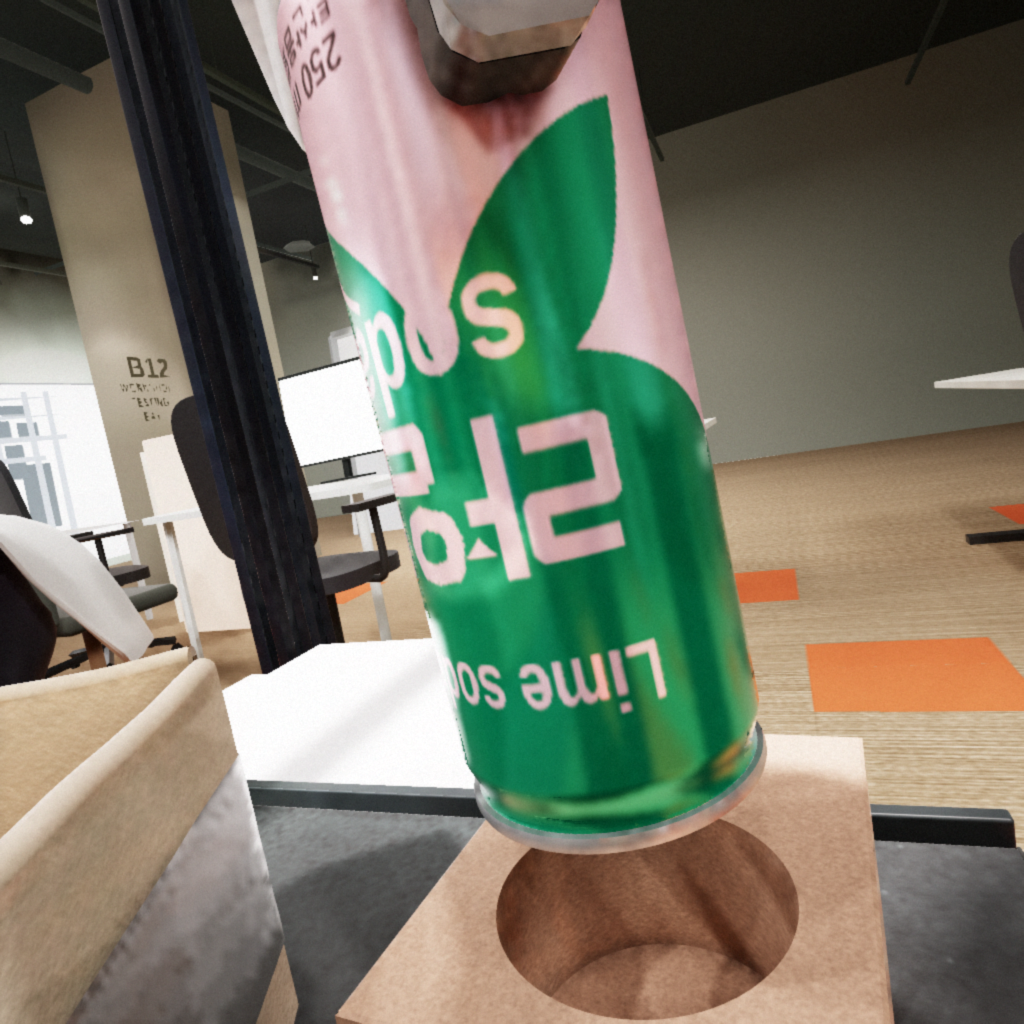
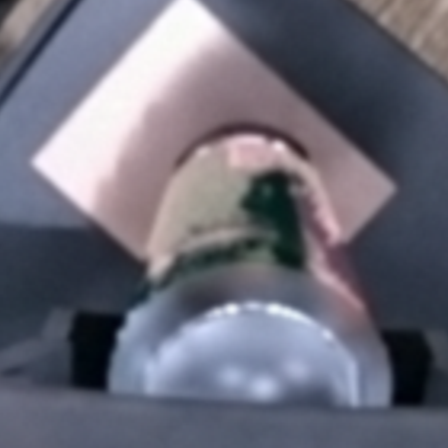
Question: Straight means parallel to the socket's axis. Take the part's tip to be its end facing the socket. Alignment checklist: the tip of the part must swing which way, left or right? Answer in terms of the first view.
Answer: left
